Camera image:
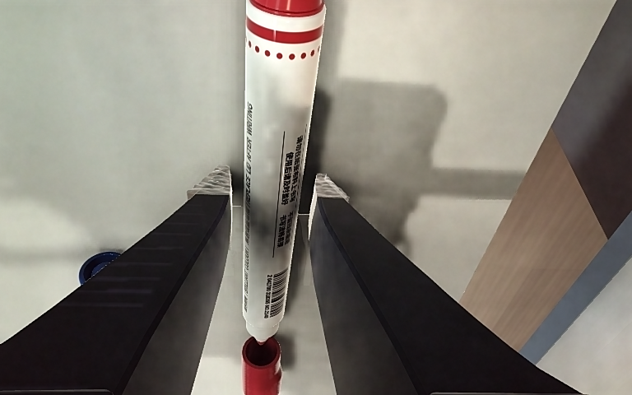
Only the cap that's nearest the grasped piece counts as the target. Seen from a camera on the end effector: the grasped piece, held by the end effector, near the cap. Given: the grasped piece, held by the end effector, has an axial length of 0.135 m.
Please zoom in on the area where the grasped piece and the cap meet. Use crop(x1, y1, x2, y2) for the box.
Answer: crop(220, 290, 320, 390)
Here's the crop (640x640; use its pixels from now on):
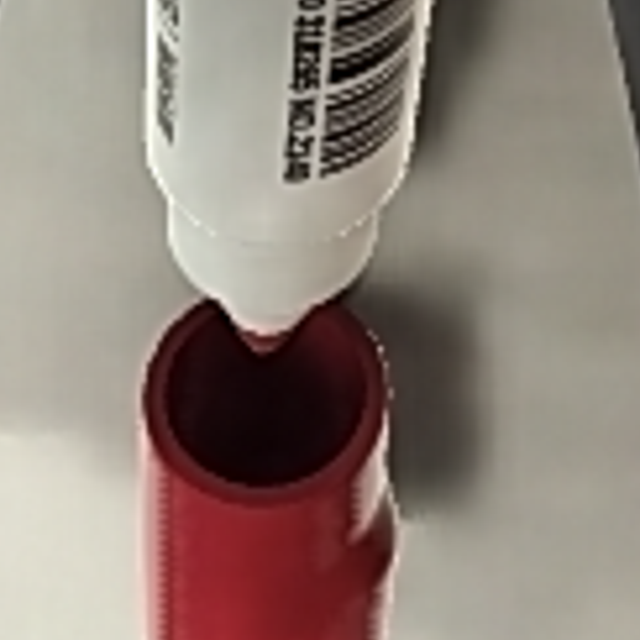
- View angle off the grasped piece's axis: 28 deg
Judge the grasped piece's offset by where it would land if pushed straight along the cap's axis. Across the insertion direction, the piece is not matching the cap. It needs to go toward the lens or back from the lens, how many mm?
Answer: Toward the lens, 2.2 mm.
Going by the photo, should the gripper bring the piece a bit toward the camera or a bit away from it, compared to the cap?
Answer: A bit toward the camera, 2.2 mm.
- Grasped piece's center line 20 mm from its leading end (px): [277, 166]
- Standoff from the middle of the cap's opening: 1.7 mm
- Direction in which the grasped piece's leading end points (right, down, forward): [-0.12, 0.72, 0.68]
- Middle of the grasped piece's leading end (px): [263, 343]
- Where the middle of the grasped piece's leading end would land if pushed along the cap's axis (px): [262, 357]
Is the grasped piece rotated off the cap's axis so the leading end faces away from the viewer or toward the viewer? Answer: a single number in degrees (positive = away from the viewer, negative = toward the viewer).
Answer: 1
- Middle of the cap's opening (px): [266, 391]
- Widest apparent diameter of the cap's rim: 203 px
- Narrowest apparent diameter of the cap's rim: 185 px
